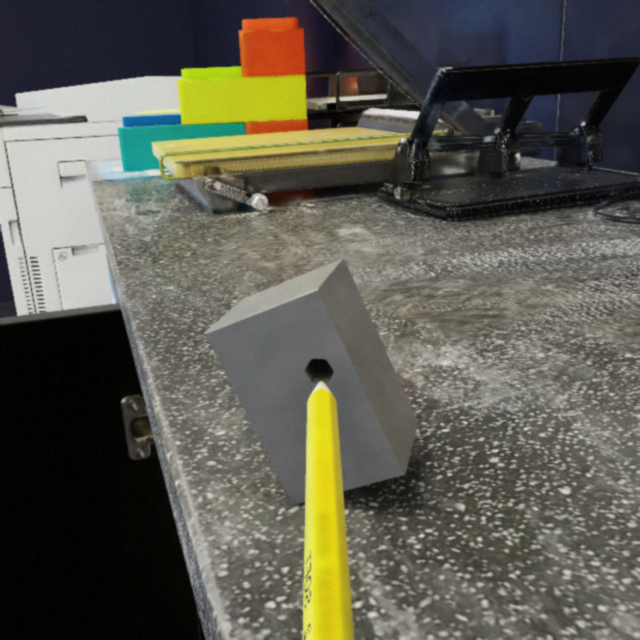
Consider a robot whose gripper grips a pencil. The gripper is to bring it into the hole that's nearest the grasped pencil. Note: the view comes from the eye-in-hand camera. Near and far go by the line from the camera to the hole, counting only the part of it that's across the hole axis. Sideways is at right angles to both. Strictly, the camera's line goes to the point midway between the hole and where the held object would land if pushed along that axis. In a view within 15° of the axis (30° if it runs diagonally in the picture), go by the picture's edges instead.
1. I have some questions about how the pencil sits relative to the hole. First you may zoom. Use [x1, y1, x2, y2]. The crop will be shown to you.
[260, 300, 380, 420]
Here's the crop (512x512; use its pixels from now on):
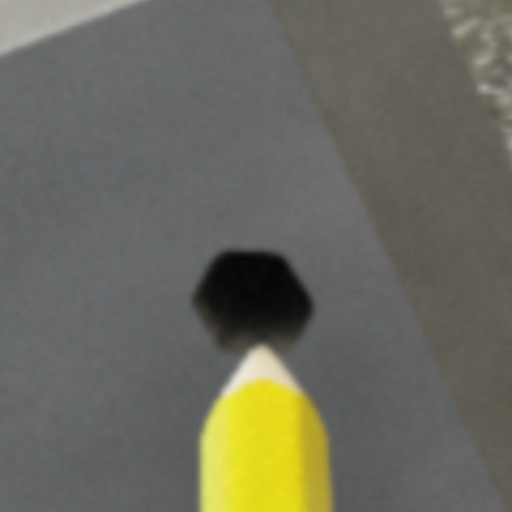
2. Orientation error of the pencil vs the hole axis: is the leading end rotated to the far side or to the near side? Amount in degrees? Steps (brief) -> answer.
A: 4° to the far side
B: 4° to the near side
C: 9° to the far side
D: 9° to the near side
Leading end at (261, 342)
20 mm back along its center line: (265, 478)
If it were straight, that would be at (177, 484)
The difference has a component of 44.4 px to the near side
At about 14.88 px/mm, that's 44.4 / 14.88 = 3.0 mm
Its rear end leans asin(3.0 / 20) = 9° that way, so its leading end points to the far side
=> C
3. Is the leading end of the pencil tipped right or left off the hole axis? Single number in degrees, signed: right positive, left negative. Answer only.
-12
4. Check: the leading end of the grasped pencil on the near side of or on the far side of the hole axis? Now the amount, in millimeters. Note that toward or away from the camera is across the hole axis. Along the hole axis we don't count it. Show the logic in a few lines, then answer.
Leading end at (261, 342), hole at (252, 304)
Gap along the axis ≈ 11.1 mm
Pushed straight in, it lands at (301, 275)
Its miss has a component of 50.1 px to the near side
Scale that way ≈ 13.09 px/mm
Offset = 50.1 / 13.09 = 3.8 mm
=> 3.8 mm to the near side
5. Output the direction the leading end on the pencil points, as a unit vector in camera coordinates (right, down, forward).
[-0.01, -0.31, 0.95]
